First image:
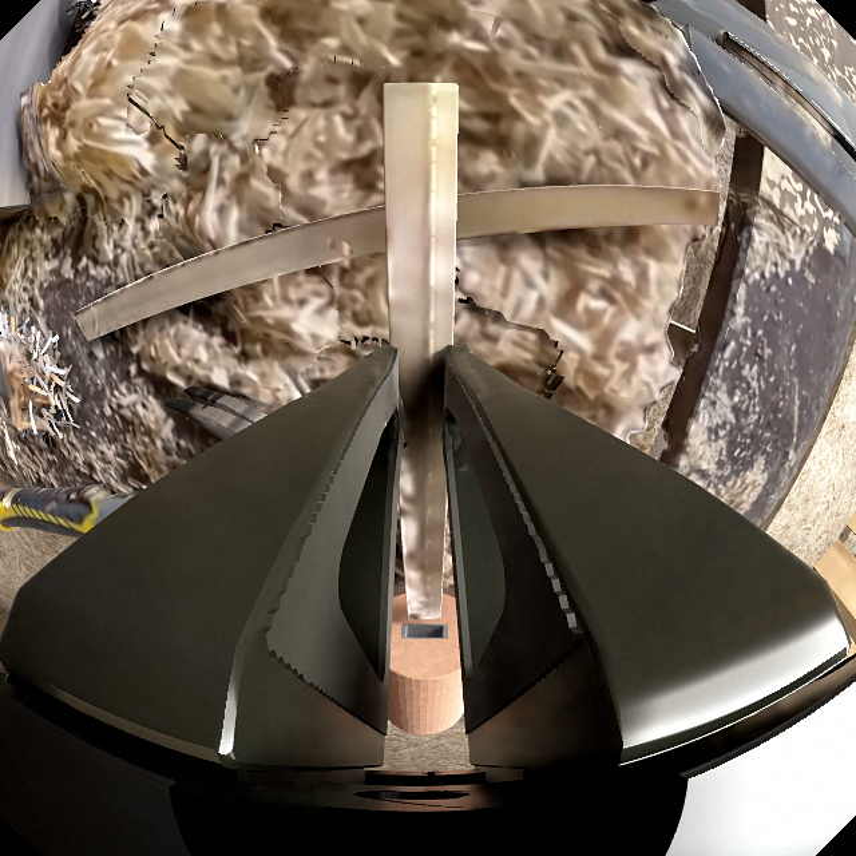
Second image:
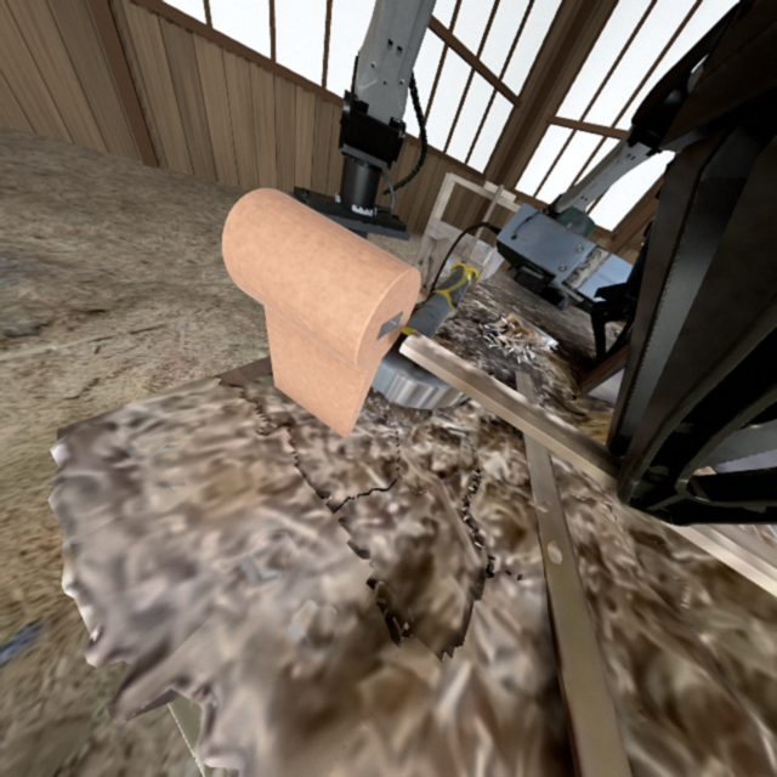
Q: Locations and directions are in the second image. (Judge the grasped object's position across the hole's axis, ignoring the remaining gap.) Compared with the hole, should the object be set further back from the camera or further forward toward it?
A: Further forward
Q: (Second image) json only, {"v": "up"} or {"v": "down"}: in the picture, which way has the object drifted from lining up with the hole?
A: {"v": "down"}
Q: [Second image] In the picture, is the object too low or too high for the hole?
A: It's too low in the picture.
